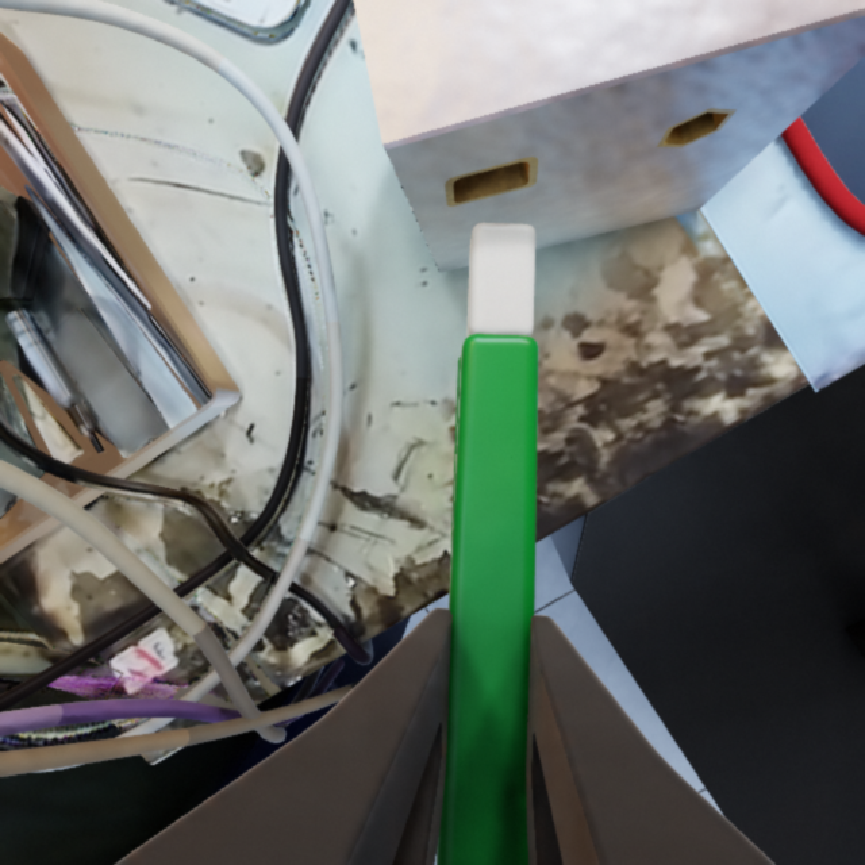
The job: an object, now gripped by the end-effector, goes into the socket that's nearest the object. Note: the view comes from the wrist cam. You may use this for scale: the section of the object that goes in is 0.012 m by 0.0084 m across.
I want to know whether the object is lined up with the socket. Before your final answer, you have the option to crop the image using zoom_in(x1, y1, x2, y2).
zoom_in(260, 70, 800, 610)
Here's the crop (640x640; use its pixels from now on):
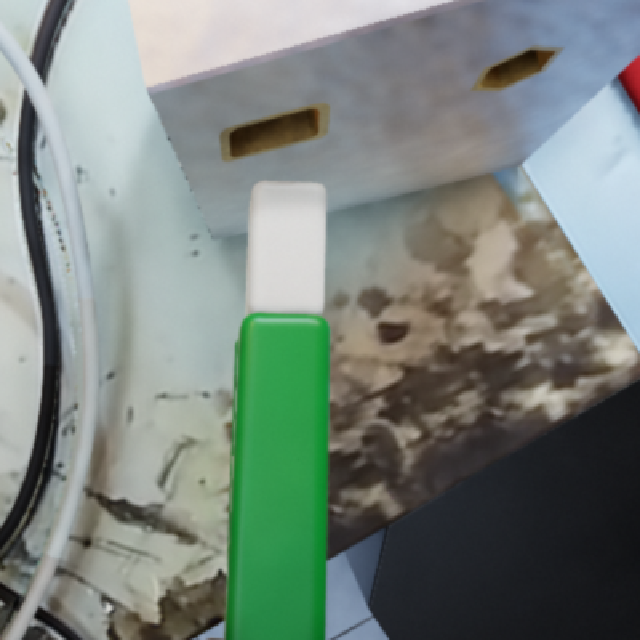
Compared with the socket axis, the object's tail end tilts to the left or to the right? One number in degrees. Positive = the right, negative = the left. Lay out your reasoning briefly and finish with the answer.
Leading end at x=287, y=190
50 mm back along its center line: x=275, y=578
If it were straight, that would be at x=359, y=561
The difference has a component of 81.8 px to the left
At about 7.76 px/mm, that's 81.8 / 7.76 = 10.5 mm
Its tail end leans asin(10.5 / 50) = 12° that way, so its leading end points to the right
Final answer: -12
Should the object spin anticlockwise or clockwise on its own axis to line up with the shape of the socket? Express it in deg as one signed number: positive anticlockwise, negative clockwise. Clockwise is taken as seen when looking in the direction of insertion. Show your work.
Across its leading end, its midline runs from x=250, y=189 to x=323, y=192
Matched to the socket, that would run from x=250, y=191 to x=324, y=190
So it's rolled about 7° clockwise
Final answer: 7
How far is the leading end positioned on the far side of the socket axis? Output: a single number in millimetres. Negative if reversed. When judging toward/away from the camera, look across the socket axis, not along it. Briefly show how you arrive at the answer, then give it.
Leading end at x=287, y=190, socket at x=274, y=133
Gap along the axis ≈ 9.7 mm
Pushed straight in, it lands at x=272, y=116
Its miss has a component of 16.9 px nearer to the camera
Scale that way ≈ 3.19 px/mm
Offset = 16.9 / 3.19 = 5.3 mm
Final answer: -5.3
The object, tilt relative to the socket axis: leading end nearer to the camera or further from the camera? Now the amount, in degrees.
Further, 9°
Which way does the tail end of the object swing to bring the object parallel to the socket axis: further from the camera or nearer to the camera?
Further
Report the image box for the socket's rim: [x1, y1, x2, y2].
[229, 109, 319, 156]
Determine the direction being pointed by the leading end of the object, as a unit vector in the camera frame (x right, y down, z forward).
[0.04, -1.00, 0.06]
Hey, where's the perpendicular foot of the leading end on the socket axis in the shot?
x=287, y=203
